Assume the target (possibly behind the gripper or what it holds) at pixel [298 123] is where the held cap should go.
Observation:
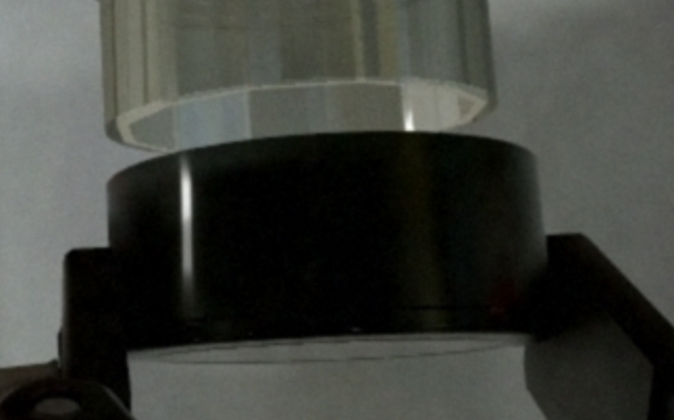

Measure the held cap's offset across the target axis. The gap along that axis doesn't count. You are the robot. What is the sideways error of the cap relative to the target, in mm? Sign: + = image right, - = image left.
+1.9 mm
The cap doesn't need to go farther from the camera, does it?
Yes, it does.
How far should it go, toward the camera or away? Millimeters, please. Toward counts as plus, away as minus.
-2.2 mm
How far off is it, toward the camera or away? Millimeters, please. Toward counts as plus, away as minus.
+2.2 mm
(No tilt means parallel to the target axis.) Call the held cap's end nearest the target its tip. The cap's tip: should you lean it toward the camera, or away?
toward
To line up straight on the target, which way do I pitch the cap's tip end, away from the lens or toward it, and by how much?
Toward the lens, 1.8°
